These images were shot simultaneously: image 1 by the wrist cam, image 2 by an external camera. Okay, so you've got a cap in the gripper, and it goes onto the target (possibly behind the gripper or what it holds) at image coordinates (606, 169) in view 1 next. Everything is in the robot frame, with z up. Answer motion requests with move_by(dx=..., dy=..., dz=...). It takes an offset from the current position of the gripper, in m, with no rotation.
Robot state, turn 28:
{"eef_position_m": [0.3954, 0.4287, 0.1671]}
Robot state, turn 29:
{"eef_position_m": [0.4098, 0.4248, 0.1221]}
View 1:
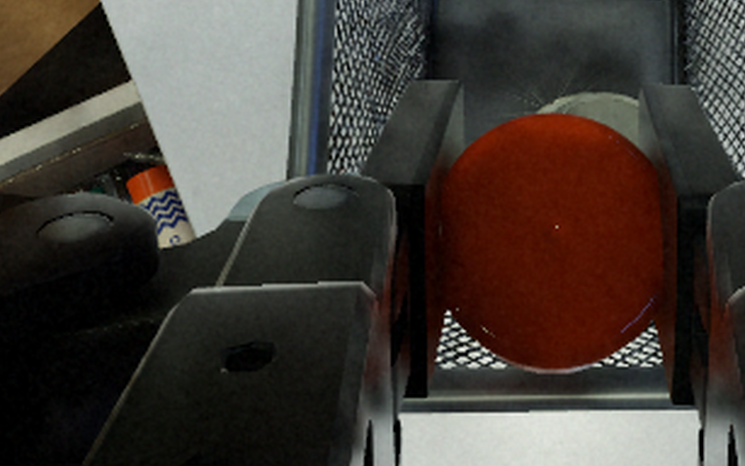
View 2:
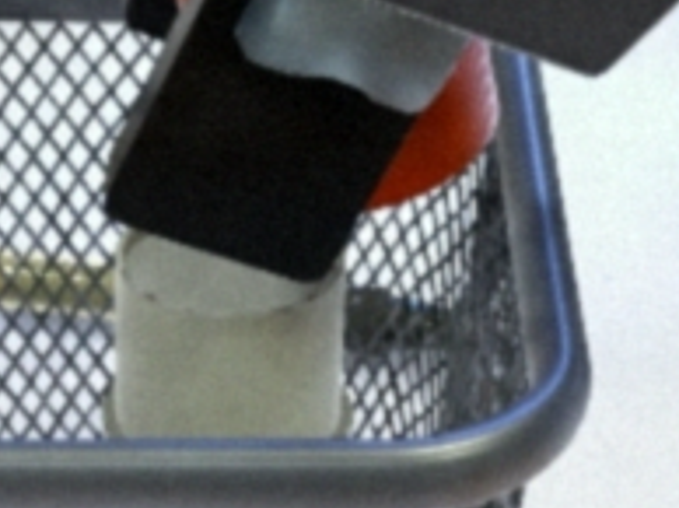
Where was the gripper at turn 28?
[0.3954, 0.4287, 0.1671]

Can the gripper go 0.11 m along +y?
move_by(dx=0.0000, dy=0.1100, dz=0.0000)
